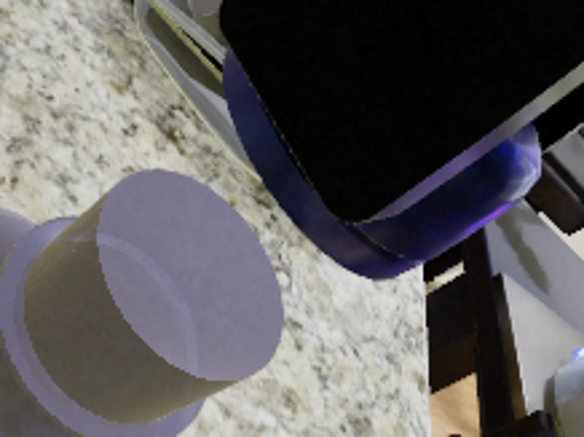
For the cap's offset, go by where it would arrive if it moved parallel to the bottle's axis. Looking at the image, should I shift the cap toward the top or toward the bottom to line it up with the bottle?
Shift it toward the bottom of the image.

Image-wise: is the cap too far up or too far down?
Too far up

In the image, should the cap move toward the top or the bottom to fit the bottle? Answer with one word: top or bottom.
bottom

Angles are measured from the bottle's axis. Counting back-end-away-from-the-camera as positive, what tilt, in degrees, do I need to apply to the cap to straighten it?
-4 degrees

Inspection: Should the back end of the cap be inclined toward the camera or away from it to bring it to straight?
The back end should be inclined 4° toward the camera.

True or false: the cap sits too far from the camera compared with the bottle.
True

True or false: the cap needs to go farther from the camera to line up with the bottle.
False

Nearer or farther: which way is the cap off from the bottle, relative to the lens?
Farther

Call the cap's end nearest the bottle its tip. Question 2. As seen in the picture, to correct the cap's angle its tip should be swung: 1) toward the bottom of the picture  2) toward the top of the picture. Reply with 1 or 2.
1
